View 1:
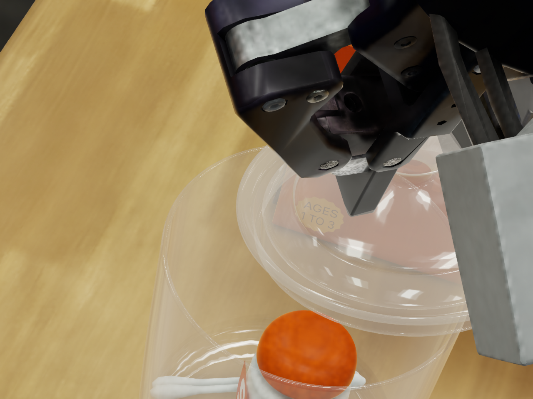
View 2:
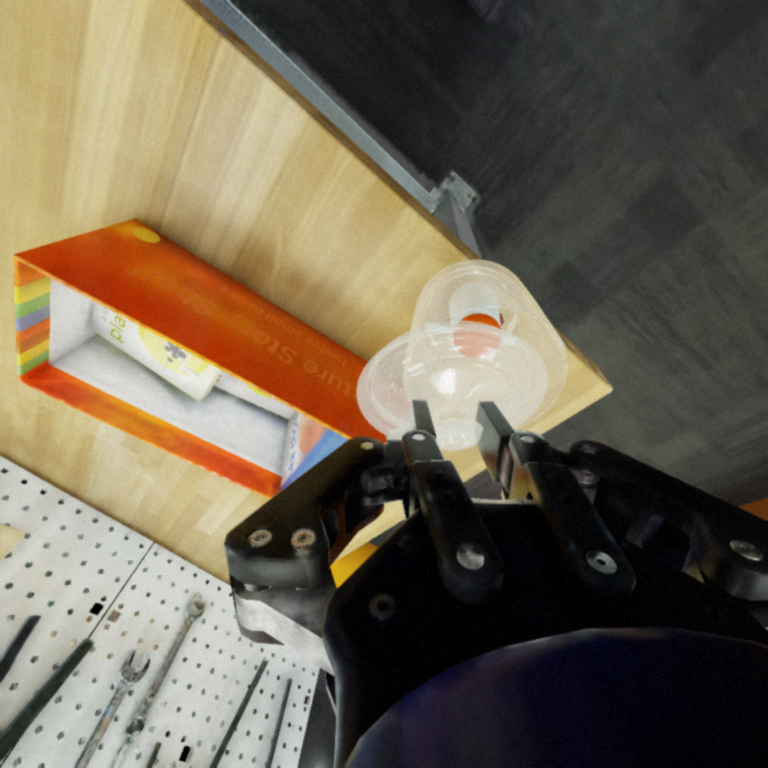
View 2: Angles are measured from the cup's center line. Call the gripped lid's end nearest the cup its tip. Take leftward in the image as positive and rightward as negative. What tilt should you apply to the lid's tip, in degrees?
-2.1°
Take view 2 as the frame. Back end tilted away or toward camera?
away
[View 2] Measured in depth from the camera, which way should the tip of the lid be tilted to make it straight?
Away from the camera
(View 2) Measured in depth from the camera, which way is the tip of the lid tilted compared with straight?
Toward the camera
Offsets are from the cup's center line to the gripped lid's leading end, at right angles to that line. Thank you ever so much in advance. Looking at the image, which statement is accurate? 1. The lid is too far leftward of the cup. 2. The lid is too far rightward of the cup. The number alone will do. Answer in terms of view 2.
1
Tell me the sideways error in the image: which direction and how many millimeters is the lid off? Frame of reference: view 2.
Left, 18.5 mm
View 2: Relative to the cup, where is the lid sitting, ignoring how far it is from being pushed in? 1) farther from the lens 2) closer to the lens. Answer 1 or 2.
2
